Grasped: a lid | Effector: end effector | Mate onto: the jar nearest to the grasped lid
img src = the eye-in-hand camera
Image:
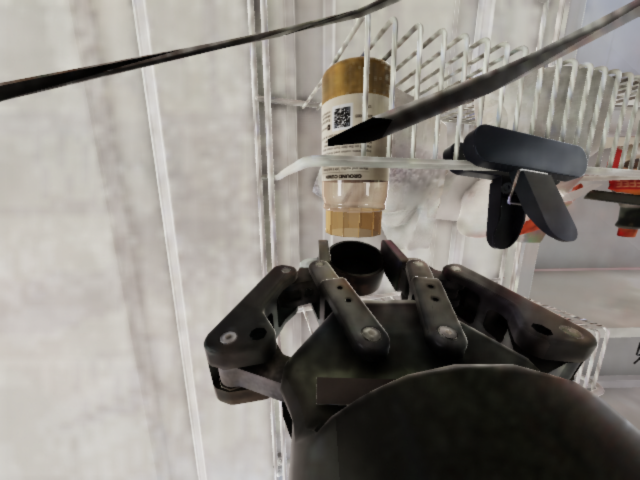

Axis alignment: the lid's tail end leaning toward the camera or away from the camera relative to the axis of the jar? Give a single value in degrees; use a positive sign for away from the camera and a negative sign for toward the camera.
+20
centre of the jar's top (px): (353, 232)
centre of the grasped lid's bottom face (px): (355, 256)
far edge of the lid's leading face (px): (356, 240)
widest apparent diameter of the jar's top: 55 px
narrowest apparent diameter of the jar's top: 9 px
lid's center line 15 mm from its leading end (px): (353, 272)
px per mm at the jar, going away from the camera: 0.2
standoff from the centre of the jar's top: 18.7 mm
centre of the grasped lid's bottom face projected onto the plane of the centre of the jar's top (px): (356, 231)
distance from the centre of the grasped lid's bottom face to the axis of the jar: 4.0 mm
